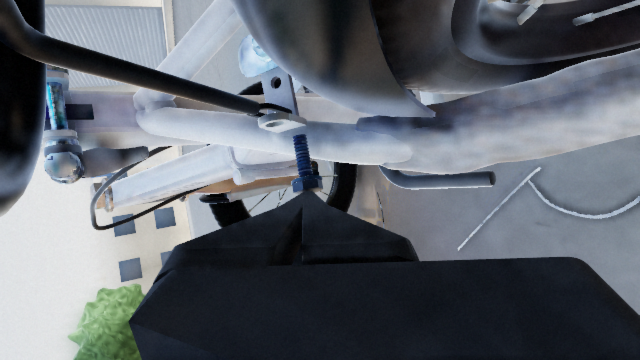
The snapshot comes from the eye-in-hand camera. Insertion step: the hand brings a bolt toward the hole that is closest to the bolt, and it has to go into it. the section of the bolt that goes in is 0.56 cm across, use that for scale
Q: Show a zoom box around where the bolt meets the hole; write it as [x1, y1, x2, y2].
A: [230, 100, 340, 210]
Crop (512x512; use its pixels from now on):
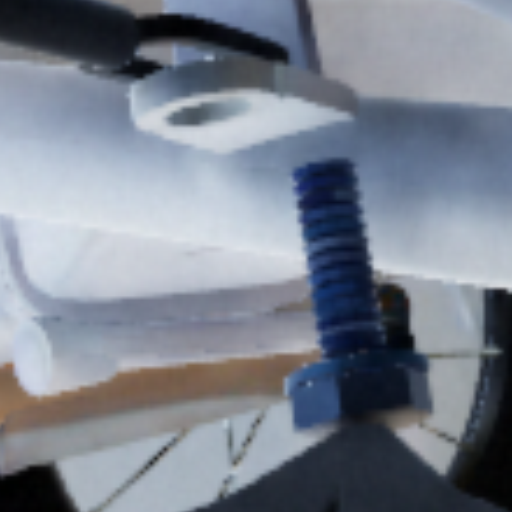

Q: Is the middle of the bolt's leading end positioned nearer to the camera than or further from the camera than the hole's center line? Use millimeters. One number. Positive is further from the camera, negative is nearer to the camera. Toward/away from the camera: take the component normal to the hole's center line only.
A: 1.7

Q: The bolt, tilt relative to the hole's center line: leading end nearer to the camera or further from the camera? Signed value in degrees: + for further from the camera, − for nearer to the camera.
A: 7

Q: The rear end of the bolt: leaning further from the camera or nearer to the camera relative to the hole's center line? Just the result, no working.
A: Nearer

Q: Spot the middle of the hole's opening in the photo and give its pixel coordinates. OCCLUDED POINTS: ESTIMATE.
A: [208, 112]

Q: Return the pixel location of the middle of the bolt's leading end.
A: [323, 172]

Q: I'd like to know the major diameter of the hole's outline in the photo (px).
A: 87

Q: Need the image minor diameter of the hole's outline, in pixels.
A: 23

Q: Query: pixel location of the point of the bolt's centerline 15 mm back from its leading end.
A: [352, 345]

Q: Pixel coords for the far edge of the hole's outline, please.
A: [212, 123]

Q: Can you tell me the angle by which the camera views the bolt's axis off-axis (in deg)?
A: 71

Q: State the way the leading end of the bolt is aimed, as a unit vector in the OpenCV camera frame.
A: [-0.17, -0.96, 0.20]

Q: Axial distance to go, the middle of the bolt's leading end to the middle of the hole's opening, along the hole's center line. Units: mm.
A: 6.1 mm

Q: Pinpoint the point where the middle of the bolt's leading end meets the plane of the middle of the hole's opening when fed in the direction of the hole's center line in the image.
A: [310, 101]

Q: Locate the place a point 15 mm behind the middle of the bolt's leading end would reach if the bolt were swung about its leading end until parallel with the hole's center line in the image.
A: [354, 348]
